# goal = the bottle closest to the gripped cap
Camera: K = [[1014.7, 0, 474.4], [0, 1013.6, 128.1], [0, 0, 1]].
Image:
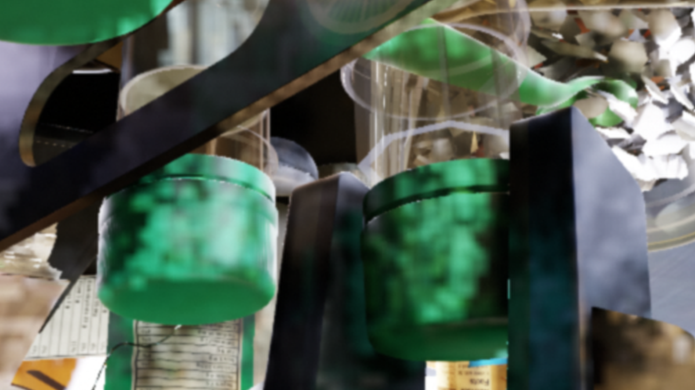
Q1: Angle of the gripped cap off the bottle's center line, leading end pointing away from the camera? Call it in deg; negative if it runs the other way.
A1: -5
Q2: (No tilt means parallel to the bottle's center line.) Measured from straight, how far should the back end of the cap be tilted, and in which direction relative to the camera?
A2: 5°, toward the camera
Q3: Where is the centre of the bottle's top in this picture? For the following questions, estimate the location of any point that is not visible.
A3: [442, 163]
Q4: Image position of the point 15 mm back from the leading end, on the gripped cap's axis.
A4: [476, 319]
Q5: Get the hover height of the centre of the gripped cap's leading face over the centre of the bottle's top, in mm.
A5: 4.0 mm
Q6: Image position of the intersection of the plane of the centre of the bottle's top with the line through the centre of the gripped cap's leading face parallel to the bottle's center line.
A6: [463, 167]
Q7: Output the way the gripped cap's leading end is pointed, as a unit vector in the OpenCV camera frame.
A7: [-0.08, -0.91, 0.40]
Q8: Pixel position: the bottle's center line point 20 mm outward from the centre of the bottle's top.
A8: [457, 321]
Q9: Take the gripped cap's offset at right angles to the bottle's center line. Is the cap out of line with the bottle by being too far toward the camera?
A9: No
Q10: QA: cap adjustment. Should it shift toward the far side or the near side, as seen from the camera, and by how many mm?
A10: Near side, 1.7 mm
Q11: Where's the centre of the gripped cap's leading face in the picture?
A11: [466, 197]
